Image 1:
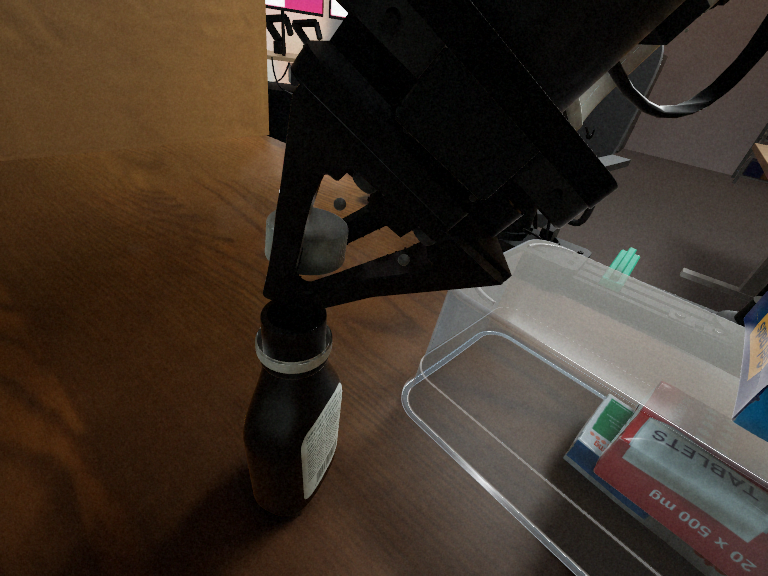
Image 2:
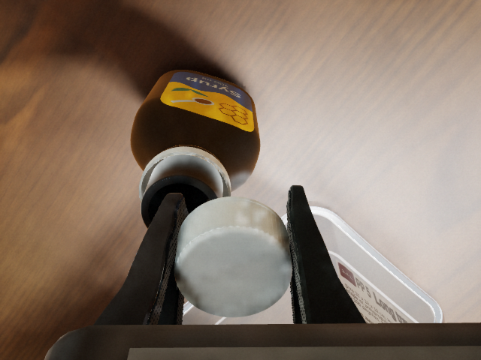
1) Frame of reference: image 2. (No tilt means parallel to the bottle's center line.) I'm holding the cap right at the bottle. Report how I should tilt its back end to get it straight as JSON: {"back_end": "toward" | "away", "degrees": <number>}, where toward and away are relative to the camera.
{"back_end": "toward", "degrees": 4}
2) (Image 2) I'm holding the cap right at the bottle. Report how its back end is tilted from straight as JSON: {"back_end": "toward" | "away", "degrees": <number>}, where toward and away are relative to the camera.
{"back_end": "away", "degrees": 4}
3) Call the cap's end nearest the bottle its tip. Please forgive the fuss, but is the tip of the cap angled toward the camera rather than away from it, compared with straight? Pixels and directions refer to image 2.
Yes
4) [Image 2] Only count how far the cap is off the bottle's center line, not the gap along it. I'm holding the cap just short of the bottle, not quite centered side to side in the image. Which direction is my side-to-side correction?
Leftward.
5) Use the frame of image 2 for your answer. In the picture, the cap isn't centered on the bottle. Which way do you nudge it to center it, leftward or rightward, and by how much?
Leftward, 16.1 mm
